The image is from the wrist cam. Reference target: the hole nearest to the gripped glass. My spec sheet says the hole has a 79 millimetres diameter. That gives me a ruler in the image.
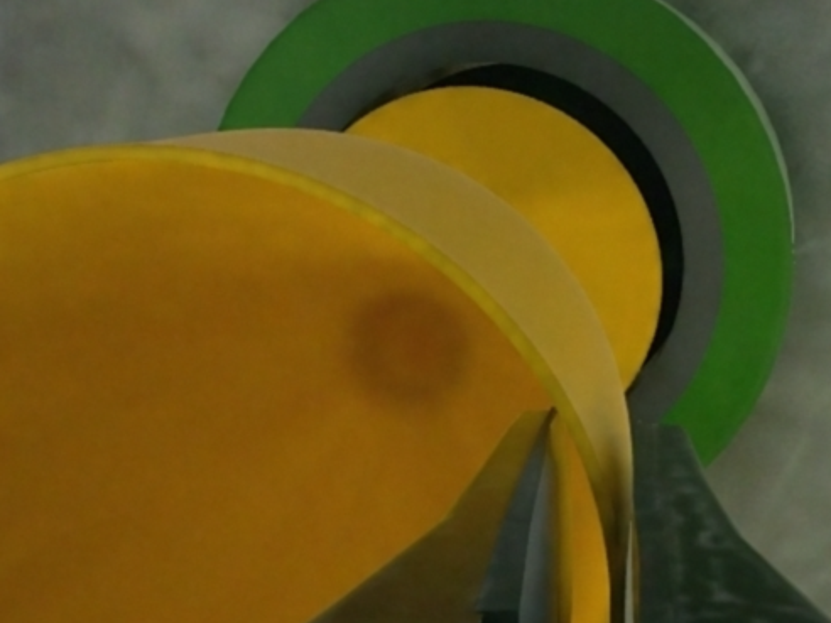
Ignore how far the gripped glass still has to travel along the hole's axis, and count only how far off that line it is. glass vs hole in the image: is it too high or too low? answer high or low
low

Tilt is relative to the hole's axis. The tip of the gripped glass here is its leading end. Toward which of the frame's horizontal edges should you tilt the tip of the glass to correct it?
Toward the bottom edge

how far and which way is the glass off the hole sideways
2.6 mm left

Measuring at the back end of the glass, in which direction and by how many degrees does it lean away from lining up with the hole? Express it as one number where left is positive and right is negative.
-2°

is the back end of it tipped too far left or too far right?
right

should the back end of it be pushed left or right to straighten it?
left
